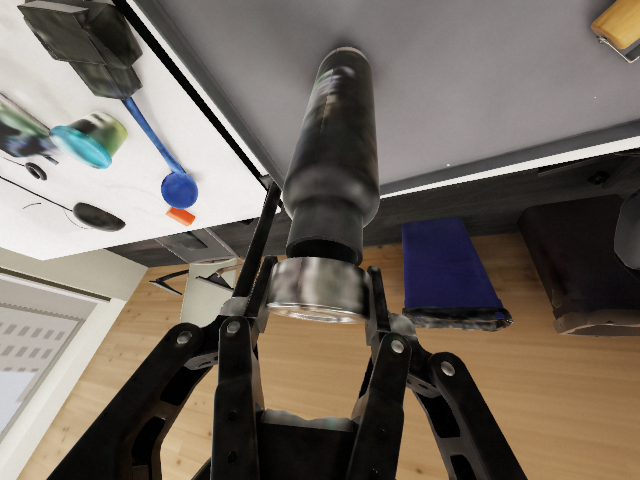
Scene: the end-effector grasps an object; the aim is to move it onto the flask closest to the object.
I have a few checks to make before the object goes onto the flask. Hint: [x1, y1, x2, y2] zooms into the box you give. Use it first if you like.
[240, 190, 380, 330]
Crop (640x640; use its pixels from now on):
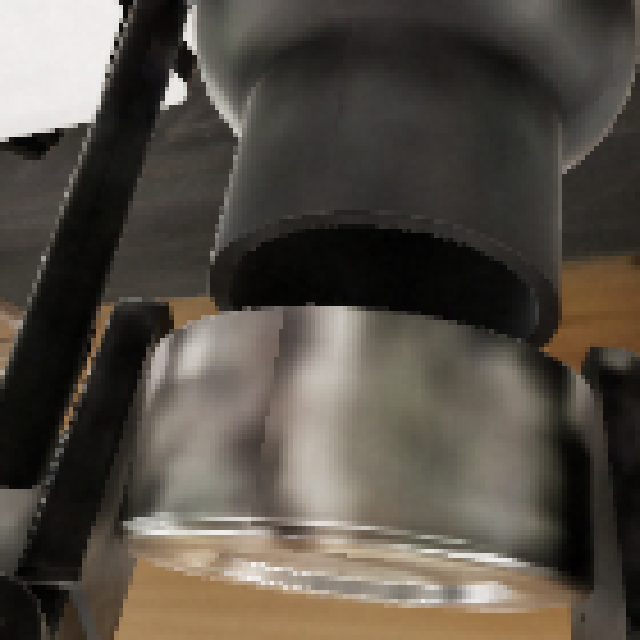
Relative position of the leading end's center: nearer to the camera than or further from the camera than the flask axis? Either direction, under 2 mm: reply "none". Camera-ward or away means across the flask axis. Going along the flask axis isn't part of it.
none
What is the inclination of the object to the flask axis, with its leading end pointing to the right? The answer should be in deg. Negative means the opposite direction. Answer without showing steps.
-1
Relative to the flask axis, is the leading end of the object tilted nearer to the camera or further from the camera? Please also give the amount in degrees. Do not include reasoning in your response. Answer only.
nearer, 6 degrees
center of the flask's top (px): (381, 311)
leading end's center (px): (372, 388)
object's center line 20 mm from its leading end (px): (355, 549)
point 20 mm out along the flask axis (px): (365, 452)
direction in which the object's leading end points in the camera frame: [0.10, -0.89, 0.45]
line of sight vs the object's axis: 73 degrees
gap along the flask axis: 11.4 mm
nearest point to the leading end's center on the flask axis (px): (372, 389)
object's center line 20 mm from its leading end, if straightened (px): (354, 545)
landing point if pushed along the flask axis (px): (381, 310)
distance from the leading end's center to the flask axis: 0.3 mm
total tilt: 6 degrees
